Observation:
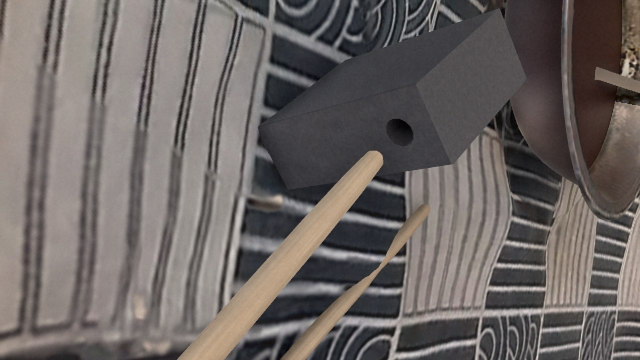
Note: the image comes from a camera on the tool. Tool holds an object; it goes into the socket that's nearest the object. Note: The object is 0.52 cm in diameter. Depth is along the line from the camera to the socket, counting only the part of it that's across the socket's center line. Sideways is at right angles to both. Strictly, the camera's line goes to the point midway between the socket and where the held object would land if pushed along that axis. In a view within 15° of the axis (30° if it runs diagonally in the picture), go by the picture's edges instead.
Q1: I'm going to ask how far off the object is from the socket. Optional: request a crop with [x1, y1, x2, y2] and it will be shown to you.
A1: [300, 90, 460, 250]
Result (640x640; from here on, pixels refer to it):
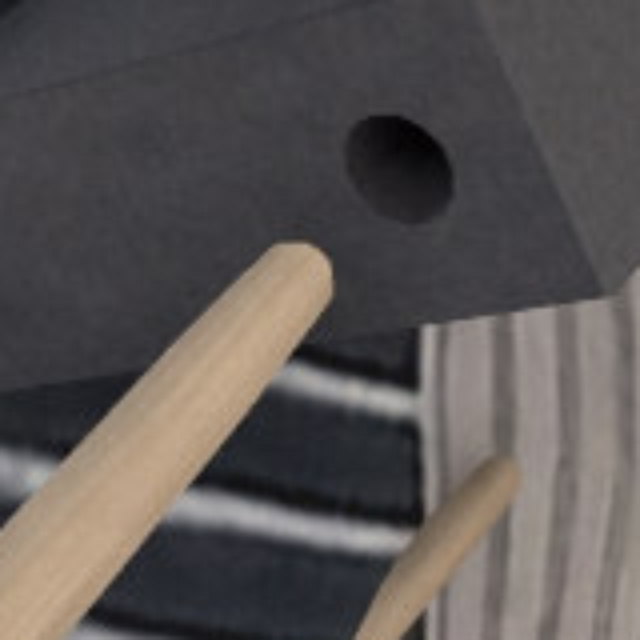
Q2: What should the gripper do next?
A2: Swing the object's tail end 3 deg toward the top of the picture, pivoting on its leading end. Then slide it straight in.
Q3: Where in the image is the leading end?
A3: [307, 265]
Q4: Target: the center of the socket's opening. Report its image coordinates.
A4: [398, 169]
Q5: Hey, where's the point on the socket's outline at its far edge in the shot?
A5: [365, 202]
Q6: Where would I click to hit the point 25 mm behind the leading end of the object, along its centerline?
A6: [43, 570]
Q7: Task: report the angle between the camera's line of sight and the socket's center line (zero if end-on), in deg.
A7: 42 deg
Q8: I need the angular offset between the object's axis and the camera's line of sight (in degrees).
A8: 45 deg
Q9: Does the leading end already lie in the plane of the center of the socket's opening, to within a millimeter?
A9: no
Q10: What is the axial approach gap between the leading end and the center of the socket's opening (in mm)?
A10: 9.2 mm
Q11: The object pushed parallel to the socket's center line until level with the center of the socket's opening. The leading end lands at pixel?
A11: [397, 178]
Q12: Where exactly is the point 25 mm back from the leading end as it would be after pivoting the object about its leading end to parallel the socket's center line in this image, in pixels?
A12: [18, 547]
